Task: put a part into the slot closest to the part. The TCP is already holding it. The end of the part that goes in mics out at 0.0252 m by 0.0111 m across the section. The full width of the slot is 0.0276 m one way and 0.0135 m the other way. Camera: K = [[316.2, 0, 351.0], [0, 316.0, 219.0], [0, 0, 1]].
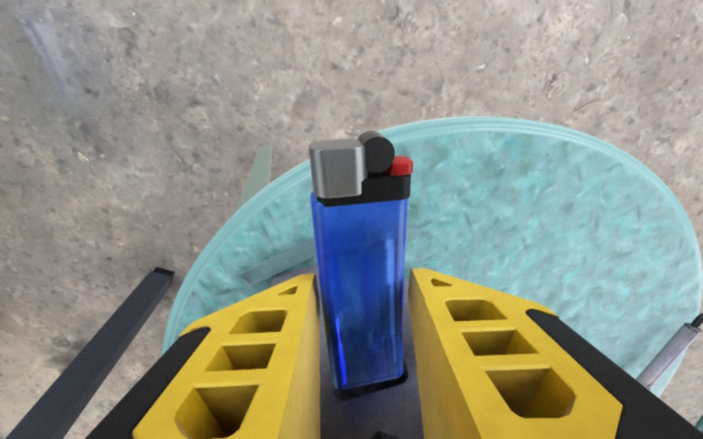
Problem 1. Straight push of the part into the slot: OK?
No. Swing the part's back end 12.0° left and 3.3° to the far side, pivoting on its leading end. Twist it 3.4° clockwise, as seen from its back end. Shift the part 1.9 mm to the far side. Then push it straight in.
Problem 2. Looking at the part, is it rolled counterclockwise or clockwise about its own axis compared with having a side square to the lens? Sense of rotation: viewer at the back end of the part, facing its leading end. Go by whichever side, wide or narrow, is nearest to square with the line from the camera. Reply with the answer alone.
counterclockwise
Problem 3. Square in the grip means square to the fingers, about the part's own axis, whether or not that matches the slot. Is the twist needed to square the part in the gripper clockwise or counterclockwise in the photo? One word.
clockwise
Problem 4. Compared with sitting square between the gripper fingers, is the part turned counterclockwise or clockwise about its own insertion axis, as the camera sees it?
Counterclockwise
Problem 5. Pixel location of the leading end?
(366, 371)
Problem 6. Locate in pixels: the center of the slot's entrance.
(369, 376)
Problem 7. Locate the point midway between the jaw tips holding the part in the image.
(363, 280)
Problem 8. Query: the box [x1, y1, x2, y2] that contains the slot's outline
[332, 353, 408, 400]
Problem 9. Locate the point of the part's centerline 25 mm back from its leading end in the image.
(365, 316)
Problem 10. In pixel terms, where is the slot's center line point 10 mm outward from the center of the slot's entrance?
(363, 357)
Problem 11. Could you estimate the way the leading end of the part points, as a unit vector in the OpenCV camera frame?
[0.04, 0.90, 0.44]
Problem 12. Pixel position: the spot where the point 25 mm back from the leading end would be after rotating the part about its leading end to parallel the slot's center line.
(348, 318)
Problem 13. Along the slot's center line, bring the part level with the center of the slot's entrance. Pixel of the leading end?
(370, 381)
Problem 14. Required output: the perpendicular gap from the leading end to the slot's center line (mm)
1.9
